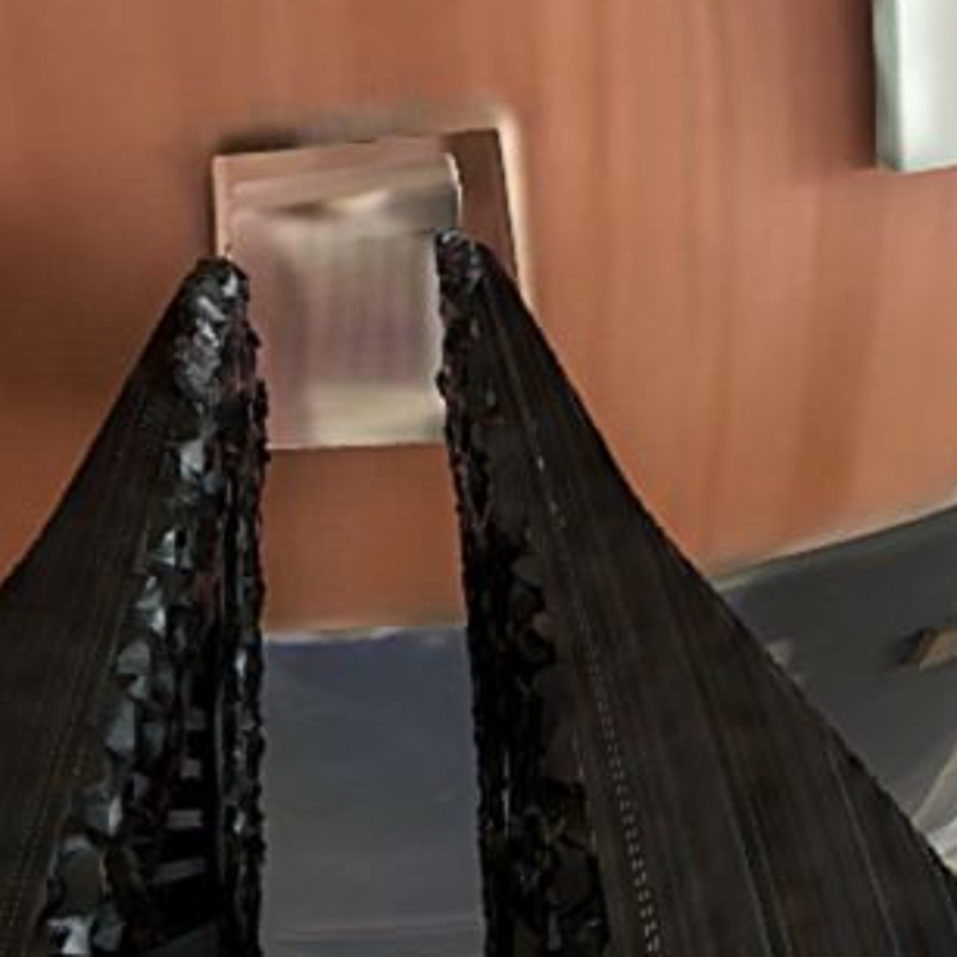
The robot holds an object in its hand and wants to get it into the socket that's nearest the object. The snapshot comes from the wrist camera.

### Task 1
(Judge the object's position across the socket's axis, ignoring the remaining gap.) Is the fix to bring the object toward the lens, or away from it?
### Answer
Away from the lens, 1 mm.

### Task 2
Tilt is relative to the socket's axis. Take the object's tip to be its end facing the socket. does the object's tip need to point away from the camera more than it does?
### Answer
yes

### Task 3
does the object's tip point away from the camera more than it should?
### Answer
no

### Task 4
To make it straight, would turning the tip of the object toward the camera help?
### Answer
No

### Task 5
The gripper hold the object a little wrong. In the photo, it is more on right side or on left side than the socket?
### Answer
Left side
